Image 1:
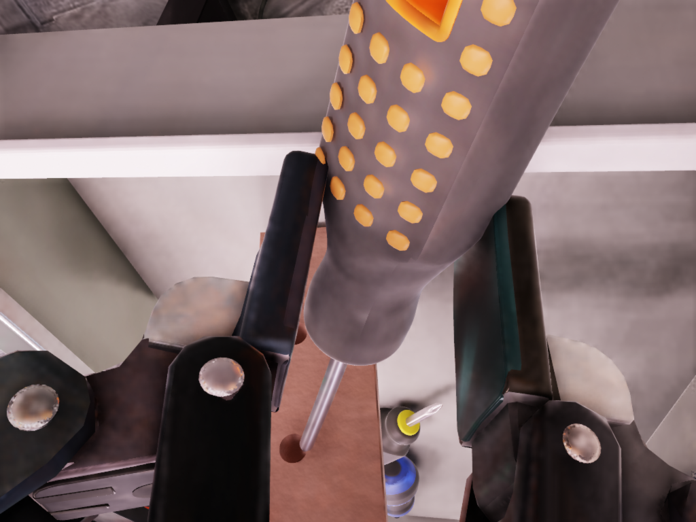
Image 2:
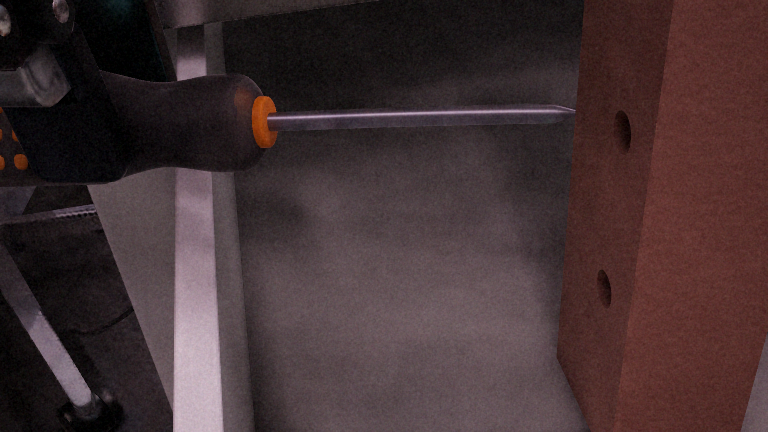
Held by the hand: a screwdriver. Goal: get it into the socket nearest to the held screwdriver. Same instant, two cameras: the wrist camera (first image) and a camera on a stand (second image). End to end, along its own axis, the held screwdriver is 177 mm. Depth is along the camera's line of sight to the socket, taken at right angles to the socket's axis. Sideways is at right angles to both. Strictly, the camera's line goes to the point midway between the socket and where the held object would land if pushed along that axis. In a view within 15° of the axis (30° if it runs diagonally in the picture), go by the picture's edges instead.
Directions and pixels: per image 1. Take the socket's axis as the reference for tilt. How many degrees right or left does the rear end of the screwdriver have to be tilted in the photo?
17° left.

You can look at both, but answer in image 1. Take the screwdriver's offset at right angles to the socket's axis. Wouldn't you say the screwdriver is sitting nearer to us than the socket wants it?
Yes

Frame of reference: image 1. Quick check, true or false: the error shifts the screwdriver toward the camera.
True

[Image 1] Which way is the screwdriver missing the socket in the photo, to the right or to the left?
It's missing it to the right.
